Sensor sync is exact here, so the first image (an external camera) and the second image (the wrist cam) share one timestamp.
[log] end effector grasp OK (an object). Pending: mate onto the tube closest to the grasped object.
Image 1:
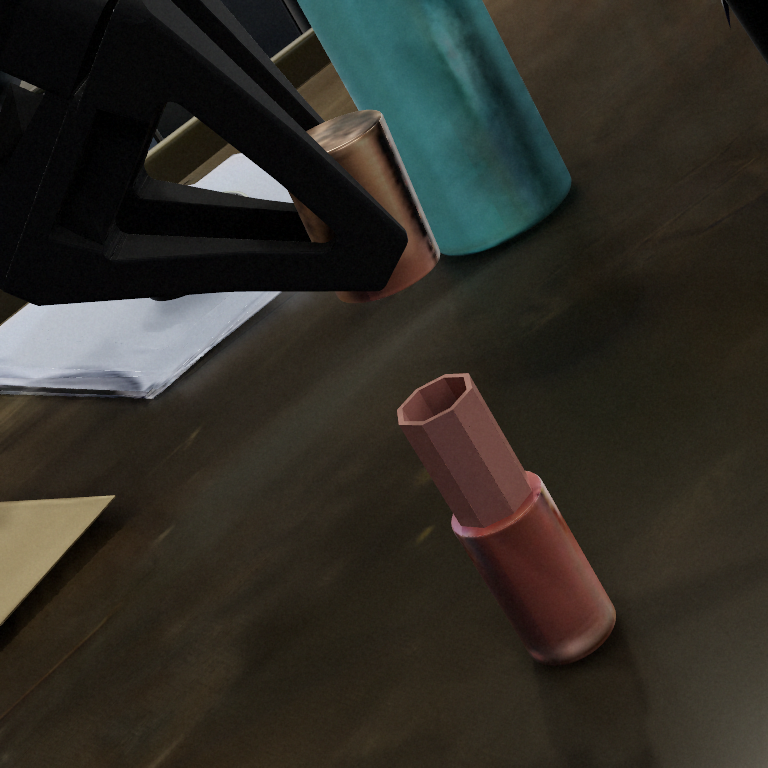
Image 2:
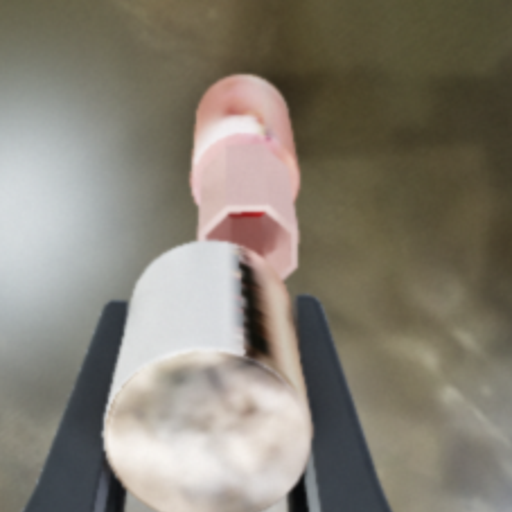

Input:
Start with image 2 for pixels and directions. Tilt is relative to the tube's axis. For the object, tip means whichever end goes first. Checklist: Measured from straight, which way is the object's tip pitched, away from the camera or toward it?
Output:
The tip is pitched 6.2° away from the camera.
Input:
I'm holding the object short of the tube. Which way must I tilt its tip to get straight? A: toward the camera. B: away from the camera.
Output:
A
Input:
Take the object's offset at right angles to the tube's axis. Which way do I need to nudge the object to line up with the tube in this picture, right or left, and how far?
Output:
Right, 6.6 mm
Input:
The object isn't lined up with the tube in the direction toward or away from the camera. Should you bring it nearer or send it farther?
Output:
Farther
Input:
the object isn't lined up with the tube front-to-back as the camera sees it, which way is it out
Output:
forward, toward the camera
